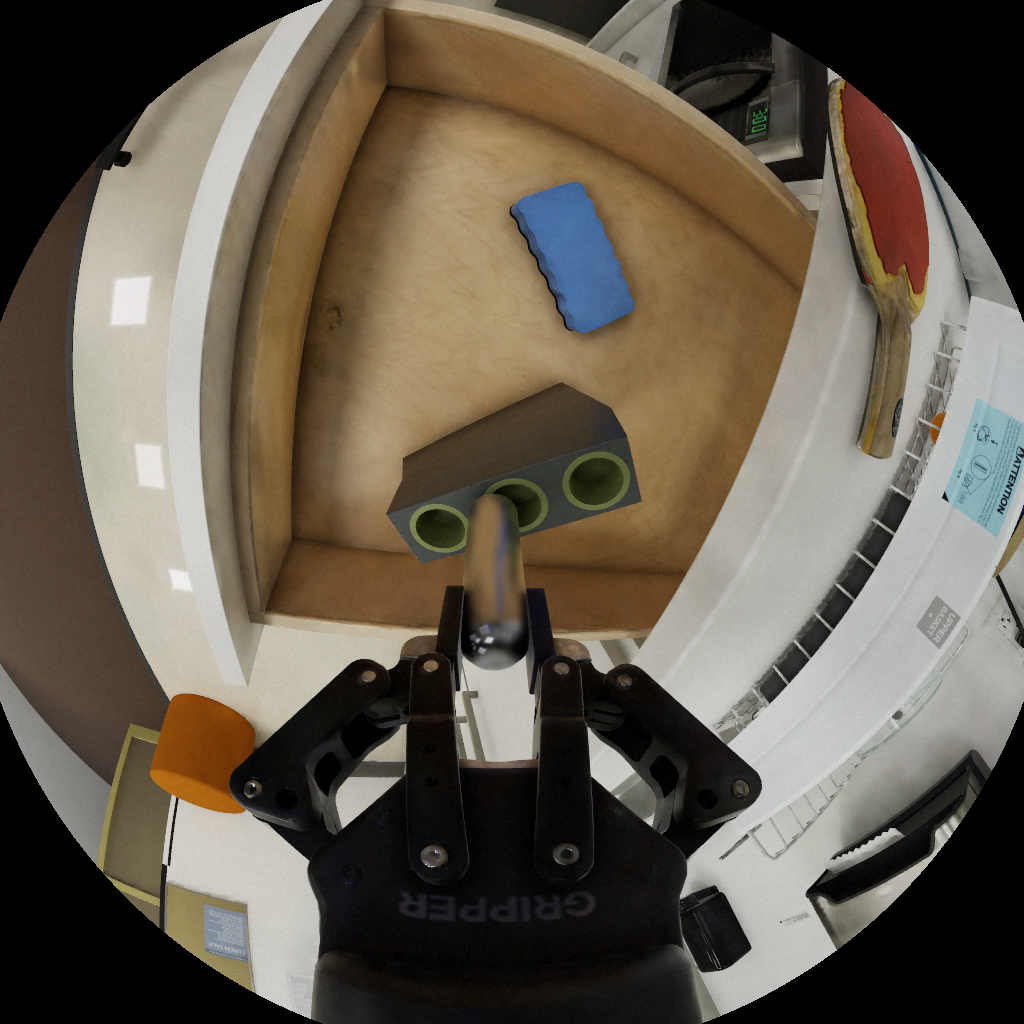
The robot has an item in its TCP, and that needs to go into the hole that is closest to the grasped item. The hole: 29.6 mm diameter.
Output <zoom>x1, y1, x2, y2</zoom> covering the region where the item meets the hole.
<zoom>380, 420, 640, 680</zoom>
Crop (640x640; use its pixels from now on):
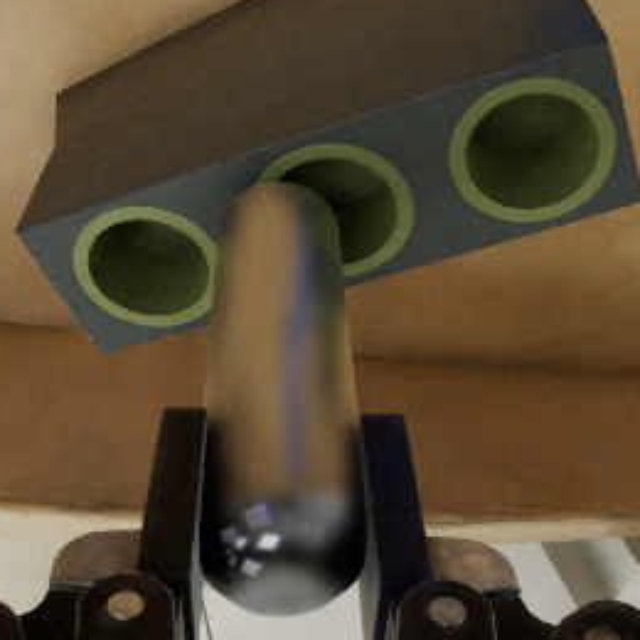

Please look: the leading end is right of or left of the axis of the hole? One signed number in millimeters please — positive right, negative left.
-11.4

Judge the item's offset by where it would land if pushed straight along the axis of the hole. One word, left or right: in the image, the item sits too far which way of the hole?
left

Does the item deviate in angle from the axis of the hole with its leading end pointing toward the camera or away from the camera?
away

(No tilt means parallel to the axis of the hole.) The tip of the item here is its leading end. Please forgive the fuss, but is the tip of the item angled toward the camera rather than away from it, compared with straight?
No

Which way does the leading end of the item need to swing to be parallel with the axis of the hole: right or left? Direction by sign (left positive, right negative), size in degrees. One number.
-3.6

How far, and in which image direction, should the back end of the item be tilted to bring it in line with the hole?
3.6° to the left

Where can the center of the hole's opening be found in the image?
(331, 214)

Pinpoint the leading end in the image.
(278, 229)

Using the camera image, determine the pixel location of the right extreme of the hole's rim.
(397, 218)

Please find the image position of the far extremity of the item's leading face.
(276, 277)

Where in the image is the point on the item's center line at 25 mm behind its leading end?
(279, 299)

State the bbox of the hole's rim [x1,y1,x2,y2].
[265, 158, 397, 265]

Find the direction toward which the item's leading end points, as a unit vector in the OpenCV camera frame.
[-0.05, -0.54, 0.84]

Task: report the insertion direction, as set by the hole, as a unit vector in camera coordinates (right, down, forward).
[0.02, -0.60, 0.80]

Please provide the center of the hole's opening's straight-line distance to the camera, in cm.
20.6 cm

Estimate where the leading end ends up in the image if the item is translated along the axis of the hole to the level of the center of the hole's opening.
(280, 213)
